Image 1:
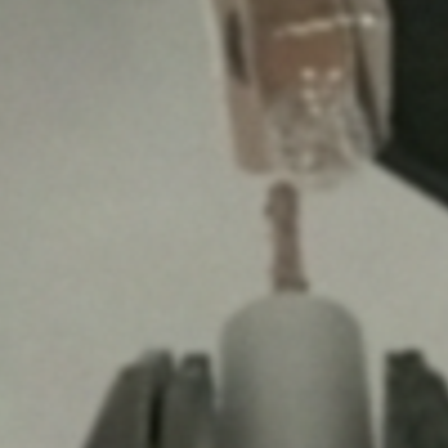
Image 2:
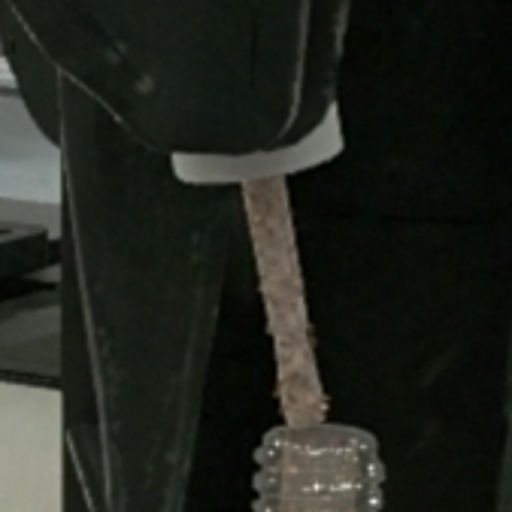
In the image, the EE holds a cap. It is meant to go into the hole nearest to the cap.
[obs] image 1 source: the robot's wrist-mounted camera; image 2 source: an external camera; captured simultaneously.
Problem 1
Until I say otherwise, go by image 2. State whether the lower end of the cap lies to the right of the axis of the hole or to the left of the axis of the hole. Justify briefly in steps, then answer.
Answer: Leading end at (310, 427), hole at (319, 438)
Gap along the axis ≈ 2.5 mm
Pushed straight in, it lands at (309, 453)
Its miss has a component of 9.9 px left
Scale that way ≈ 10.95 px/mm
Offset = 9.9 / 10.95 = 0.9 mm
Answer: Left

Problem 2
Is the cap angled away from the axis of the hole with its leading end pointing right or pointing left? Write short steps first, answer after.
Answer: Leading end at (310, 427)
20 mm back along its center line: (272, 215)
If it were straight, that would be at (315, 209)
The difference has a component of 42.2 px left
At about 11.35 px/mm, that's 42.2 / 11.35 = 3.7 mm
Its tail end leans asin(3.7 / 20) = 11° that way, so its leading end points right
Answer: Right

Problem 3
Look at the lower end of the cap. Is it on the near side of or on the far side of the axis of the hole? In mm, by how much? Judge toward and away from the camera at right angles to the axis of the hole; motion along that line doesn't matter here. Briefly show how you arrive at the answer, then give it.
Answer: Image 2: leading end at (310, 427), hole at (319, 438)
Image 1: leading end at (281, 190), hole at (324, 168)
Let g be the gap along the axis, d the offset away from image 2's camera, and s the offset to the right in image 2
s ≈ -0.9 mm
In image 2 it looks 1.0 mm out along the axis: 0.96 g + 0.27 d = 1.0
In image 1 it looks -5.3 mm across the axis (right is positive): 1.0 d + 0.04 s = -5.3
Solving: g = 2.5 mm, d = -5.3 mm
Answer: Near side, 5.3 mm
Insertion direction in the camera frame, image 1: [-0.14, -0.78, 0.61]
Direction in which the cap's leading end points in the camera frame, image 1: [-0.04, -0.68, 0.74]
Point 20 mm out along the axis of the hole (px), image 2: (324, 225)
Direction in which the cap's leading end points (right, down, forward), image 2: [0.14, 0.96, 0.25]
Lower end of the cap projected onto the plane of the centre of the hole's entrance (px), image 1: (278, 174)
